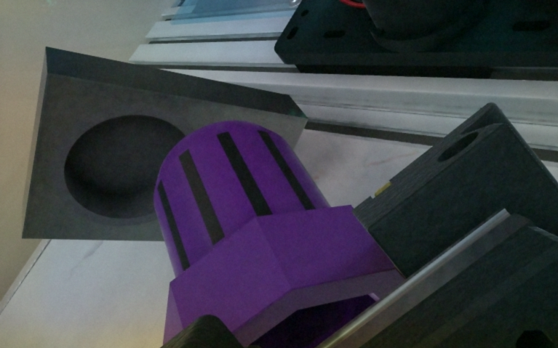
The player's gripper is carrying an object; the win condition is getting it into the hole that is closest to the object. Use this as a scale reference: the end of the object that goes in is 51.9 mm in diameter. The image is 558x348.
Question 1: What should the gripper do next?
Swing the object's rear end 3° toward the camera, pivoting on its leading end. Shift the object 31.6 mm left and 14.6 mm away from the camera. Then push it straight in.
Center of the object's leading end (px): (222, 173)
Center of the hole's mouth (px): (132, 170)
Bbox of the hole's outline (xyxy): [64, 115, 194, 218]
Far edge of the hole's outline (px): (151, 213)
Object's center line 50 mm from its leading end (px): (273, 281)
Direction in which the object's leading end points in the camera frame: [-0.37, -0.62, 0.69]
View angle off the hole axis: 36°
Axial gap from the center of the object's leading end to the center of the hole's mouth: 39.9 mm
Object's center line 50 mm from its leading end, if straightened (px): (272, 275)
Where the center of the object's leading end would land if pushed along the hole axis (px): (195, 118)
